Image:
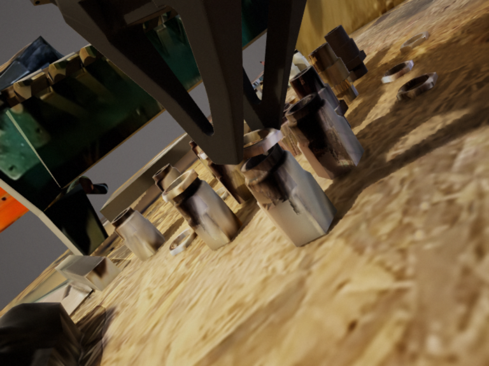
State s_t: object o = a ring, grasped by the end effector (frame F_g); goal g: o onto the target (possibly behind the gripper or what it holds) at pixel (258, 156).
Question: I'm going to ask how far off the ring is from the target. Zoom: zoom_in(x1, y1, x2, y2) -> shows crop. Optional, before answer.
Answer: zoom_in(200, 110, 300, 210)
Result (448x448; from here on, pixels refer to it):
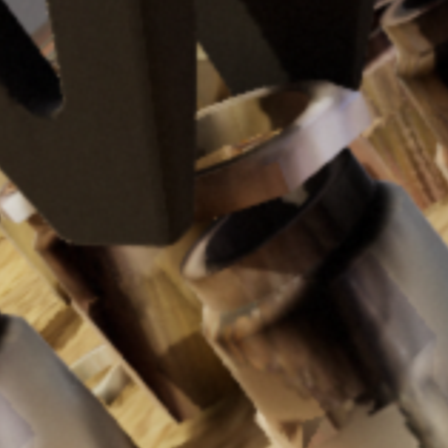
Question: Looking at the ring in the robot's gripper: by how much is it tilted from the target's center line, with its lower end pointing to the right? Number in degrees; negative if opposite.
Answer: -14
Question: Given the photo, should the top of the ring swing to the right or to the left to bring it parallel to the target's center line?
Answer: left
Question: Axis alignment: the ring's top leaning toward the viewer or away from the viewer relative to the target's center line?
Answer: toward
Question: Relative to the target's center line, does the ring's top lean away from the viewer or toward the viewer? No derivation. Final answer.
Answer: toward
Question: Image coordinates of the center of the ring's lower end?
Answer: (233, 170)
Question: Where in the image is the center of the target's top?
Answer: (263, 210)
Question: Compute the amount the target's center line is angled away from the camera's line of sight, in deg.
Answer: 75 degrees
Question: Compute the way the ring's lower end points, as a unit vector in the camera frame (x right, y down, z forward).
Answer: [0.37, 0.86, 0.36]
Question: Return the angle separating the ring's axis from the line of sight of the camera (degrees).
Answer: 74 degrees
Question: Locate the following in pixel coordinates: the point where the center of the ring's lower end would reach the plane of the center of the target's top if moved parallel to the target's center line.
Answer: (264, 211)
